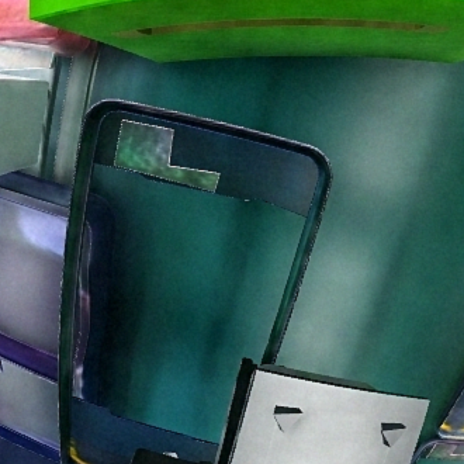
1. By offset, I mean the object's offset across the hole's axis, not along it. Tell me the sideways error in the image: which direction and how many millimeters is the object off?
Left, 20.2 mm
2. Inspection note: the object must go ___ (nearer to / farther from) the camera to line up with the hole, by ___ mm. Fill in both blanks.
Nearer to, 9.7 mm
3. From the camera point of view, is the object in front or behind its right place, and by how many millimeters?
Behind, 9.7 mm
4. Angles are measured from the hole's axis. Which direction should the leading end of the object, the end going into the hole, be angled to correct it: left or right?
left
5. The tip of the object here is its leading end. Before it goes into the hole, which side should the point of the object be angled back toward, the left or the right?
It should be angled back toward the left.
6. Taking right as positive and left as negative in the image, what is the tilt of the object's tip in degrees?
16°
